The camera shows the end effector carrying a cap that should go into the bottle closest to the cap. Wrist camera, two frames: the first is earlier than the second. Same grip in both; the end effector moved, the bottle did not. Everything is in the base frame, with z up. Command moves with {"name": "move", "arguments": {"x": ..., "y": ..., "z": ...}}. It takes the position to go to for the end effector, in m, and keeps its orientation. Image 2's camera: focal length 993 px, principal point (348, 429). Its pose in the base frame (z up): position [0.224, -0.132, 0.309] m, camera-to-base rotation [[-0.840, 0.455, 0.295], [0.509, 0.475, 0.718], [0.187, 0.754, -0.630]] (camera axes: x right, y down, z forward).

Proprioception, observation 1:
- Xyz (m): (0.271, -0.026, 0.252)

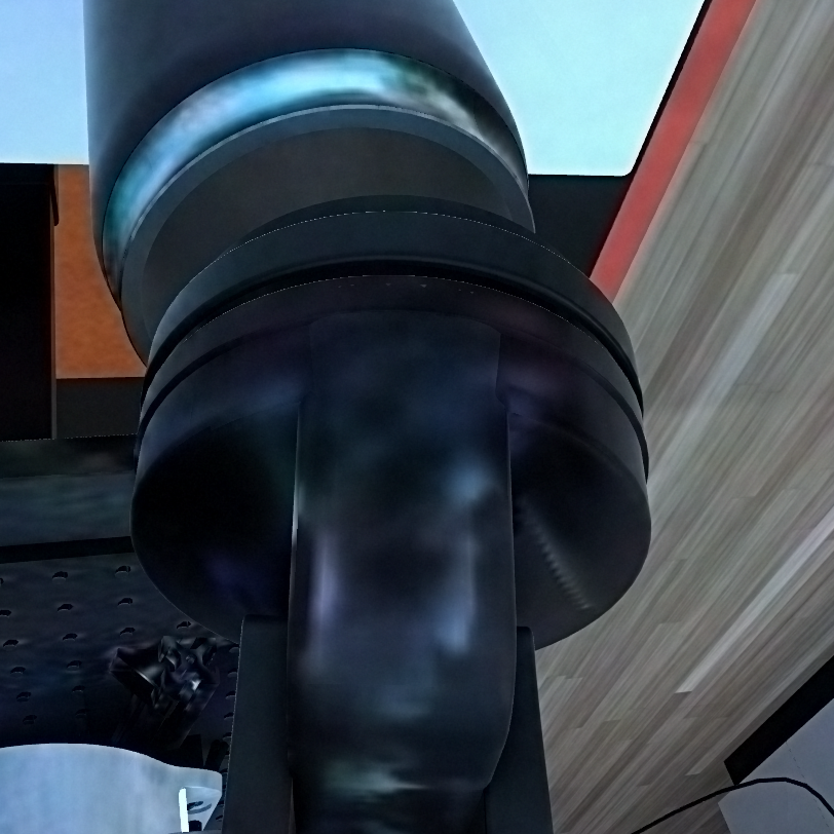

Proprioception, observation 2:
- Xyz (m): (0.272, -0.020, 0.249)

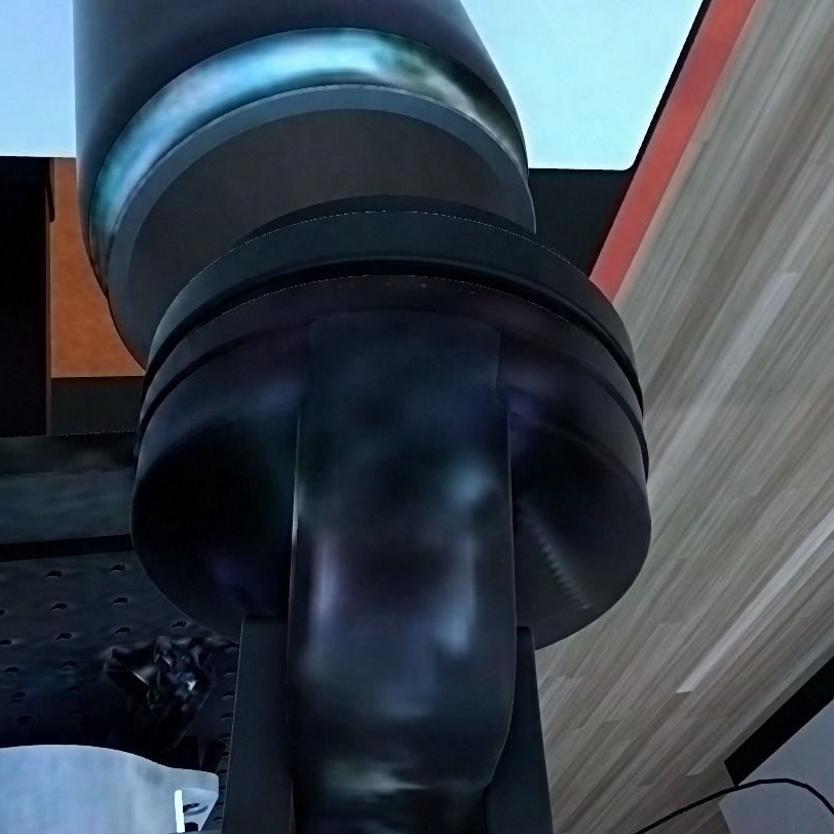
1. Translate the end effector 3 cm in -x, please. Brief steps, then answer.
Now at (0.272, -0.020, 0.249)
Move by (-0.030, 0.000, 0.000)
x: 0.272 - 0.030 = 0.242
y: -0.020 + 0.000 = -0.020
z: 0.249 + 0.000 = 0.249
Answer: {"name": "move", "arguments": {"x": 0.242, "y": -0.020, "z": 0.249}}
